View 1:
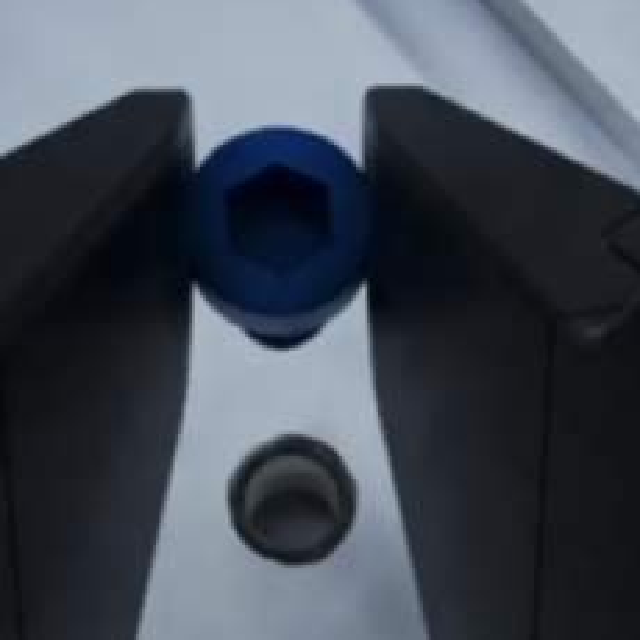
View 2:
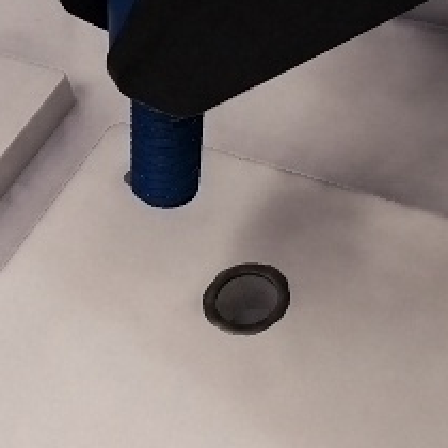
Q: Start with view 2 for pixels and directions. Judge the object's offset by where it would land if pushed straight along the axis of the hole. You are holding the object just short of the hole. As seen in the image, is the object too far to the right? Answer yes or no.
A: No
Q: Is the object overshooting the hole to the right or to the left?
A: left
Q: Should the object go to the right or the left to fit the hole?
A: It should go to the right.
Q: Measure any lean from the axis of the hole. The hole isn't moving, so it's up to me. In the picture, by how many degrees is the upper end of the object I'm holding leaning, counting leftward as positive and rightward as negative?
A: -14°
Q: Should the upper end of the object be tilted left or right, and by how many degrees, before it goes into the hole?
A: Left, 14 degrees
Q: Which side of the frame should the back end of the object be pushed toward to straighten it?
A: Left
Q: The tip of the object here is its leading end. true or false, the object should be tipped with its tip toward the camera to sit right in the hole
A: false
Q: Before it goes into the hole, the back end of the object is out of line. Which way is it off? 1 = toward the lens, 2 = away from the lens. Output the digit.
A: 2
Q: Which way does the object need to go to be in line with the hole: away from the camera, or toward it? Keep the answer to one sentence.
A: It needs to go away from the camera.
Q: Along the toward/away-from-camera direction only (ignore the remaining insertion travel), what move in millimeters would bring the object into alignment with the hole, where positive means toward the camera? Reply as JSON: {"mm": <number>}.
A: {"mm": -2}
